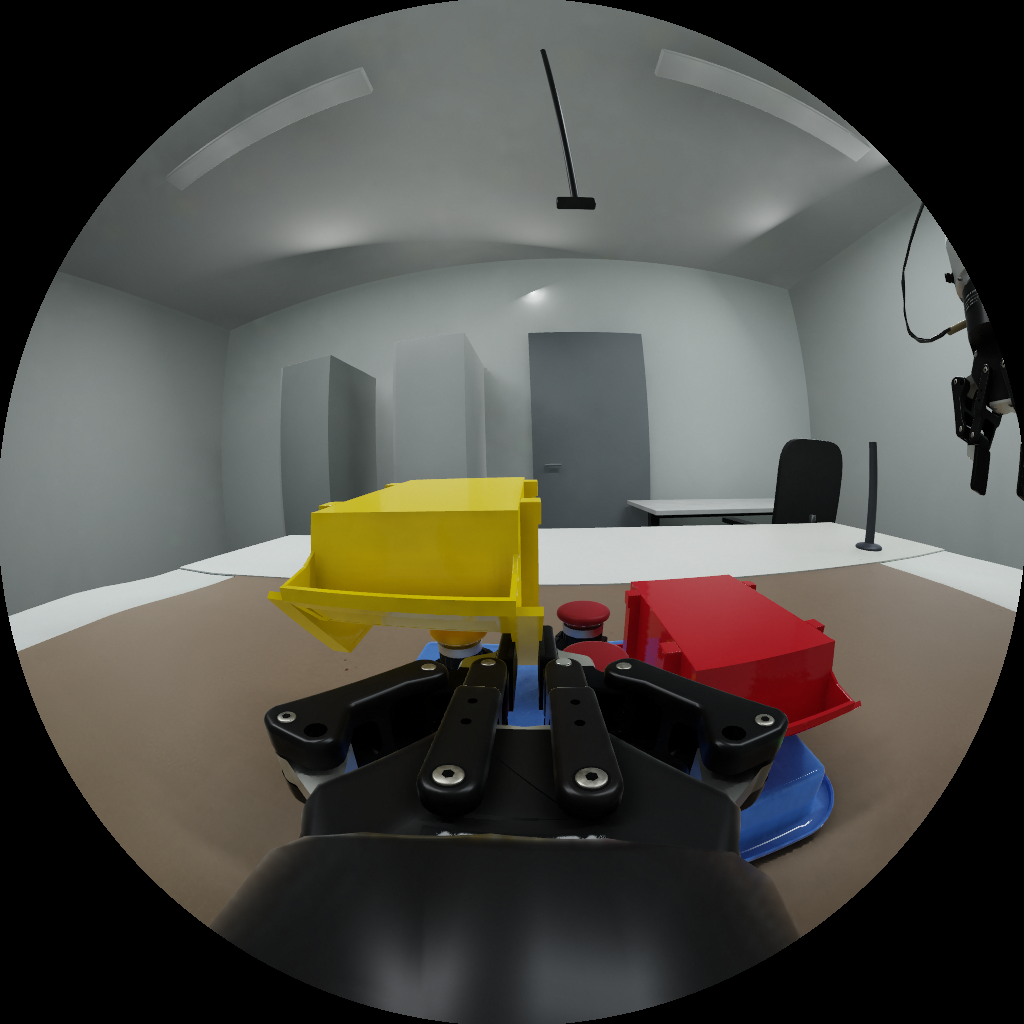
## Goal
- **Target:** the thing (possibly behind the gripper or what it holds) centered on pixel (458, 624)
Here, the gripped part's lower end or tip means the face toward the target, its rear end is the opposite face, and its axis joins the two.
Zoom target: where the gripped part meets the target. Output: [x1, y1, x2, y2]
[250, 440, 580, 770]
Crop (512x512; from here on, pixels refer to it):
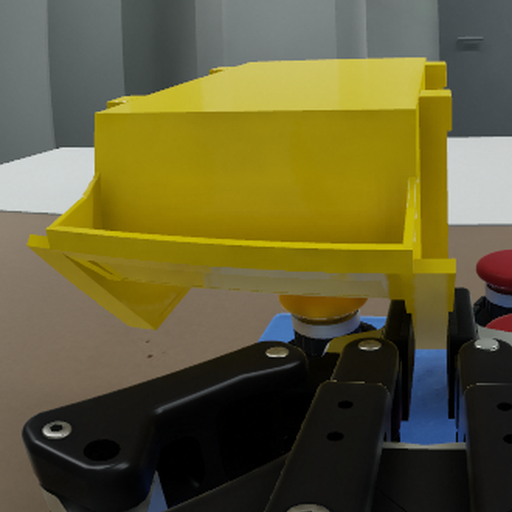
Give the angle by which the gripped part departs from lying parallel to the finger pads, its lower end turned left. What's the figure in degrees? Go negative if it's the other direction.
-0.3
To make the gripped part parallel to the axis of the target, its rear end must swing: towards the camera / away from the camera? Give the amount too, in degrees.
4.4° away
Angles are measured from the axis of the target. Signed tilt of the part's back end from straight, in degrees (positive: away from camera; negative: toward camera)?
-4.4°
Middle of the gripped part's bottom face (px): (319, 252)
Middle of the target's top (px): (322, 286)
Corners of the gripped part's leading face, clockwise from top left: (250, 196), (444, 197), (450, 351), (127, 328)
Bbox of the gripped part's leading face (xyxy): [127, 196, 450, 351]
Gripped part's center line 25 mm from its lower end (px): (314, 198)
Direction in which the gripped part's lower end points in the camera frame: [0.02, 0.98, 0.19]
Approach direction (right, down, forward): [0.03, 0.99, 0.11]
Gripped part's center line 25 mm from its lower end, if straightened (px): (315, 197)
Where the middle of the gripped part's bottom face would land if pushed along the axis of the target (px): (321, 284)
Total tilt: 4.4°
